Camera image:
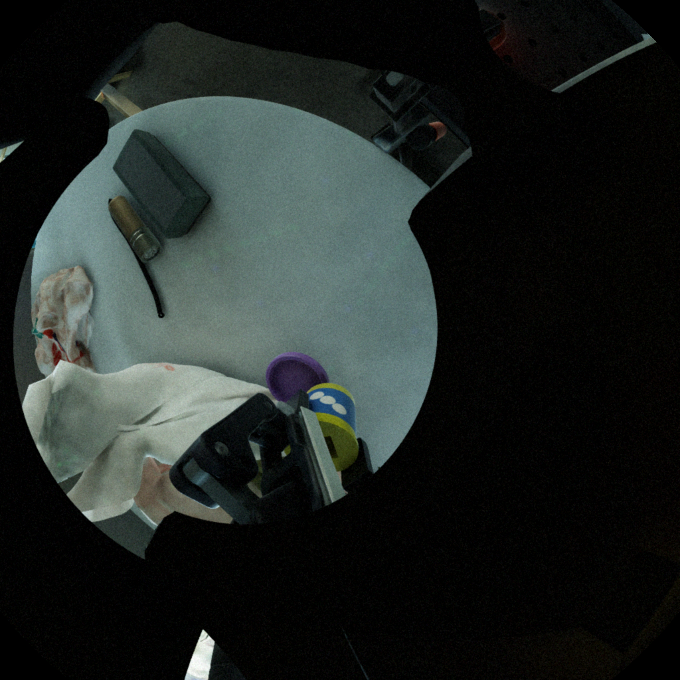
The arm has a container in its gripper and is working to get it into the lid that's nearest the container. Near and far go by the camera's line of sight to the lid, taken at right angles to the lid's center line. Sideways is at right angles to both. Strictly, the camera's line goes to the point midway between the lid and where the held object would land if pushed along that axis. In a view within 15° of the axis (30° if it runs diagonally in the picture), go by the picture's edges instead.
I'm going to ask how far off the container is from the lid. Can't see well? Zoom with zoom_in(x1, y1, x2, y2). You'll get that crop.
zoom_in(260, 270, 500, 510)
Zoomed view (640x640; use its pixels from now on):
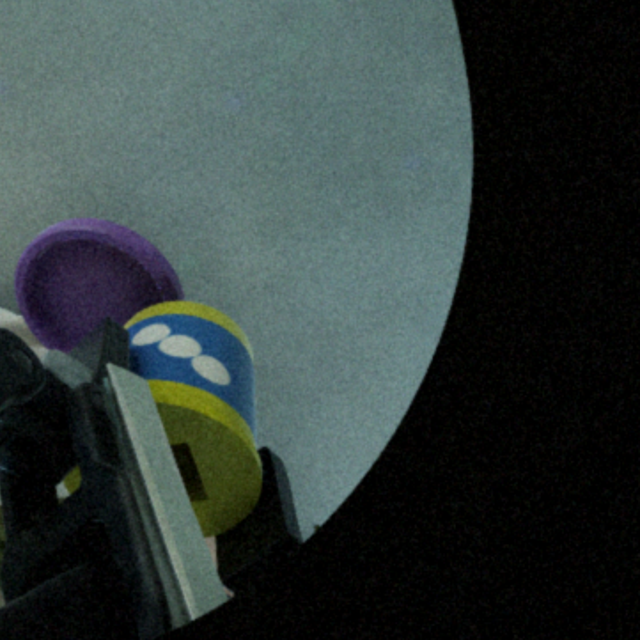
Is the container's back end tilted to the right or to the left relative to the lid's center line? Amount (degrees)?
8 degrees right
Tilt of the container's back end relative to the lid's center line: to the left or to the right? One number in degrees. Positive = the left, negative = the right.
-8
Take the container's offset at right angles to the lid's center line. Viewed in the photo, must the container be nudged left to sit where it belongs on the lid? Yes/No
Yes
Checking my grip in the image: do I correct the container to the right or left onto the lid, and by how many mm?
Left, 29 mm
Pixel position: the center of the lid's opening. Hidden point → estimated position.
(93, 306)
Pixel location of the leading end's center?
(185, 355)
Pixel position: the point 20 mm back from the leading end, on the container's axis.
(176, 400)
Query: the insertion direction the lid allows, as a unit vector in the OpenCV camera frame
[0.23, -0.38, 0.90]
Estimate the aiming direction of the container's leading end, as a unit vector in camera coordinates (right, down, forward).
[0.09, -0.41, 0.91]
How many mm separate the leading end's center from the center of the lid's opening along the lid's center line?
5 mm
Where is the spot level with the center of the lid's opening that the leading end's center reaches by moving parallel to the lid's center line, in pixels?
(189, 345)
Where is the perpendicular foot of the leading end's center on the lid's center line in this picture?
(87, 315)
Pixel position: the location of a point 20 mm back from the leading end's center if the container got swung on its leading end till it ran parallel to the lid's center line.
(165, 397)
